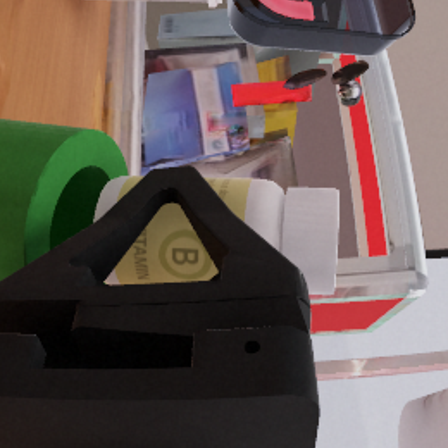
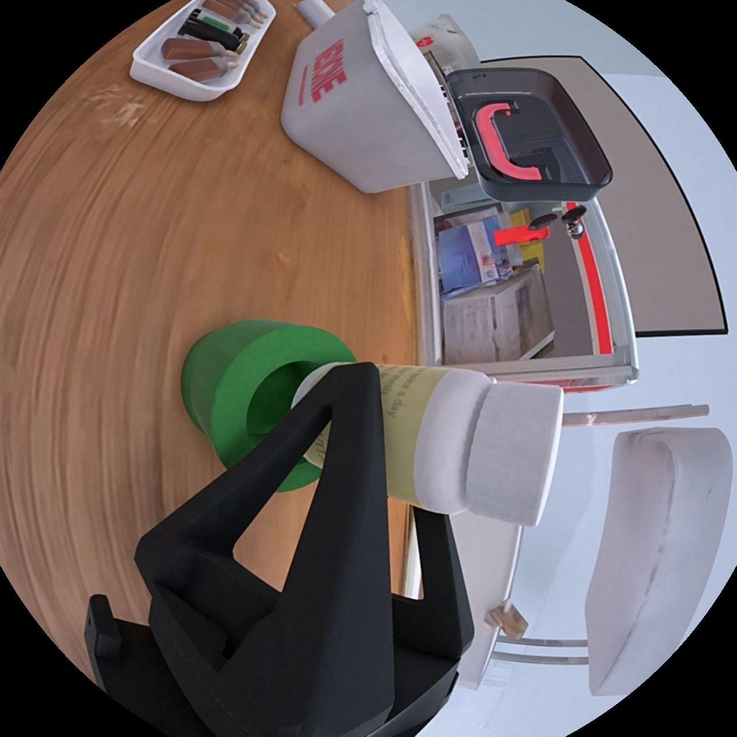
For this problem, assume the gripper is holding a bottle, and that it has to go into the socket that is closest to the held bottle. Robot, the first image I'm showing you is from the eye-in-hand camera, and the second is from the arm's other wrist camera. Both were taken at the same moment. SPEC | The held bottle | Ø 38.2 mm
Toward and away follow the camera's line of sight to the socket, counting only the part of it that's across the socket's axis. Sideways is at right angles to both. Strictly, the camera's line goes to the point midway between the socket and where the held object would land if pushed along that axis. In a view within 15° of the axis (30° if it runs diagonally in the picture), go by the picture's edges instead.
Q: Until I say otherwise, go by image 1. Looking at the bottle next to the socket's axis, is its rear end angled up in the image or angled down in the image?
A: up
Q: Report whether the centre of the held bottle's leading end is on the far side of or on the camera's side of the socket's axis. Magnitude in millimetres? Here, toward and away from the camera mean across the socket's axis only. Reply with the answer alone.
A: 10.4 mm to the far side
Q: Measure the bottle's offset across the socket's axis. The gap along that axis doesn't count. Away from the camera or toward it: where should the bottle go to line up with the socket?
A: Toward it
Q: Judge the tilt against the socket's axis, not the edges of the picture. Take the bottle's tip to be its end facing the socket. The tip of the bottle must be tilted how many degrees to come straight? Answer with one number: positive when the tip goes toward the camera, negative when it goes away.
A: -6°
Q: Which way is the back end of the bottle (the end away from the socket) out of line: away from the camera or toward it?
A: Away from the camera
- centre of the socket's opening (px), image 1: (85, 226)
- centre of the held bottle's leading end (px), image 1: (110, 231)
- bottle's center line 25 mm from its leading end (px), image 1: (182, 235)
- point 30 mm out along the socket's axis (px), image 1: (168, 243)
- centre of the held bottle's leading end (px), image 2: (329, 414)
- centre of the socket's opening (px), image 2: (298, 416)
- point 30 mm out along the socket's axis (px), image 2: (353, 451)
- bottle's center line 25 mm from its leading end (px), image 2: (383, 426)
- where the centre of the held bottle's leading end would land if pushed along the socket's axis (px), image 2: (322, 410)
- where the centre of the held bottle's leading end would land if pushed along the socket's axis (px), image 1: (100, 229)
